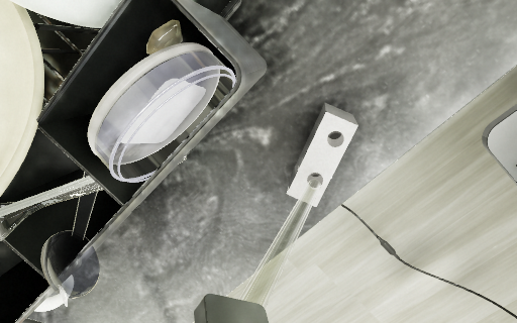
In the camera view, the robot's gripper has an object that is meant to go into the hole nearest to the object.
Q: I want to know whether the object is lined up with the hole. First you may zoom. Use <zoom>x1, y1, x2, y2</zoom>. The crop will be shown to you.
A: <zoom>260, 150, 370, 260</zoom>
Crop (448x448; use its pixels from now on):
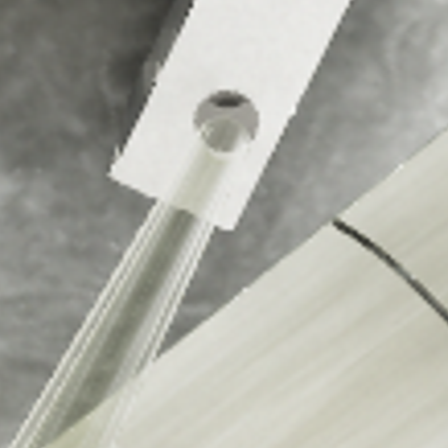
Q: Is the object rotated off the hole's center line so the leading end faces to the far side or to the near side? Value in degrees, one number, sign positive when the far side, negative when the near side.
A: 4
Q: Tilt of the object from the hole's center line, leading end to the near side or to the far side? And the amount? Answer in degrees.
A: far side, 4 degrees
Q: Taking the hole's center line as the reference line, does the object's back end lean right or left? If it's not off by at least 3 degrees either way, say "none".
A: left
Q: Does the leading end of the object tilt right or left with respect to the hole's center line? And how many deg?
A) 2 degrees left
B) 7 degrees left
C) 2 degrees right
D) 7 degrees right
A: D
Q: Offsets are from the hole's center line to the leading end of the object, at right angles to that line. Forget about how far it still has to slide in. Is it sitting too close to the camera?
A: No
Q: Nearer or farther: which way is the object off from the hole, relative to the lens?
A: Farther
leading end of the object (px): (224, 141)
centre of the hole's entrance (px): (226, 121)
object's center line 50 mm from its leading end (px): (178, 228)
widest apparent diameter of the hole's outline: 66 px
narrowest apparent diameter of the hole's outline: 61 px
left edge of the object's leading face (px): (198, 138)
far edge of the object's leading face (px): (223, 165)
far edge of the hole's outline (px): (225, 152)
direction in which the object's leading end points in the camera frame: [0.29, -0.21, 0.93]
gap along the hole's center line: 5.6 mm
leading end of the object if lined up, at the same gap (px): (226, 131)
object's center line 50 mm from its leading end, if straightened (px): (219, 253)
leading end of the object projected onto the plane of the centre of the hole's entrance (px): (224, 130)
